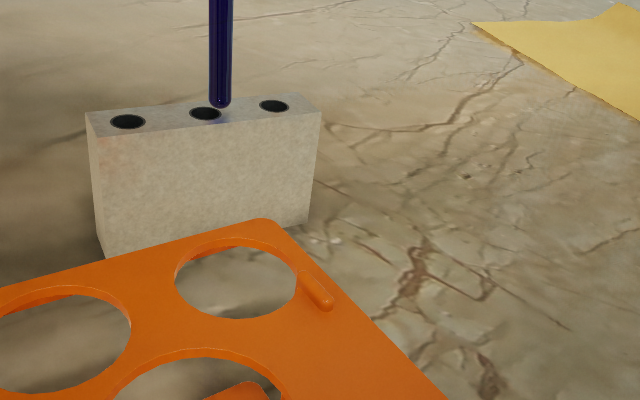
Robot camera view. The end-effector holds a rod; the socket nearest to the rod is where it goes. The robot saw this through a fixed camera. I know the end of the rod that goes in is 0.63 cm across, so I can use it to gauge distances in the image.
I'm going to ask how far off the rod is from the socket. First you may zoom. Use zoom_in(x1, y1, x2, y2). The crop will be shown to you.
zoom_in(140, 10, 270, 140)
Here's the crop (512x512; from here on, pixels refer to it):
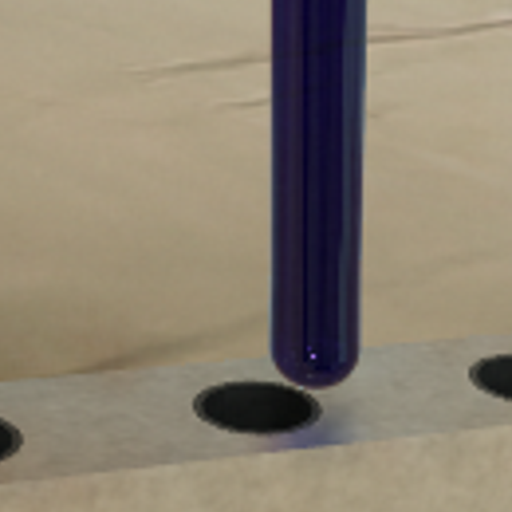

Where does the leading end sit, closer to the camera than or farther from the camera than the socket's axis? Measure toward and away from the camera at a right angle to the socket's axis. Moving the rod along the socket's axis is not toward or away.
Farther

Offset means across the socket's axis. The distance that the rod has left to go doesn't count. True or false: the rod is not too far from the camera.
False

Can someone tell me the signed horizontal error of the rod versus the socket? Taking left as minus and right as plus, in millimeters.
+3.9 mm

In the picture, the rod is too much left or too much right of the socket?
Too much right

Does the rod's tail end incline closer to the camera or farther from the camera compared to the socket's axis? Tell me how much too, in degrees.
Closer, 1°

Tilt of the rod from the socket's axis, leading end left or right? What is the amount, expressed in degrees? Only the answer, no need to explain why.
Right, 1°
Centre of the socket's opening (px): [257, 407]
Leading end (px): [314, 385]
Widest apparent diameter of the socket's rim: 111 px
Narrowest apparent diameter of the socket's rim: 47 px
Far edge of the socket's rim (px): [258, 384]
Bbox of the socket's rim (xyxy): [201, 384, 312, 431]
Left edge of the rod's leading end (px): [274, 384]
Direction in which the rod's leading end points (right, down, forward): [-0.10, 0.83, 0.55]
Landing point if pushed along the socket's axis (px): [314, 398]
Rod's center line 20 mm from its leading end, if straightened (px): [323, 106]
